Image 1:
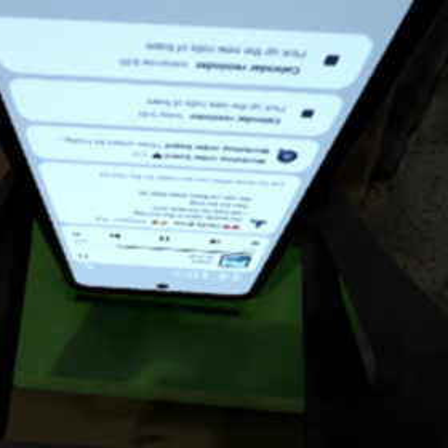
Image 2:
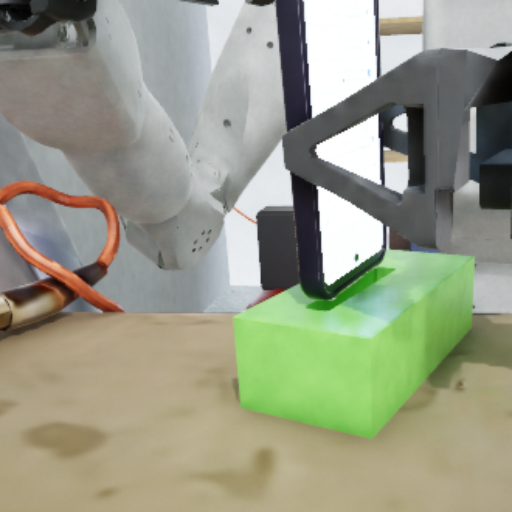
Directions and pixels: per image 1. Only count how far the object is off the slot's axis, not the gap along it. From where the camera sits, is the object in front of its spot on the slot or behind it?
behind

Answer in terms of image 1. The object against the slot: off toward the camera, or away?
away

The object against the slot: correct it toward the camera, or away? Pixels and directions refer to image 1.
toward the camera

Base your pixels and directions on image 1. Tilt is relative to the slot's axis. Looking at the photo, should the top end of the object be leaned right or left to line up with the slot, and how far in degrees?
Right, 3°

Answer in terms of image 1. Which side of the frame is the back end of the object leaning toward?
Left
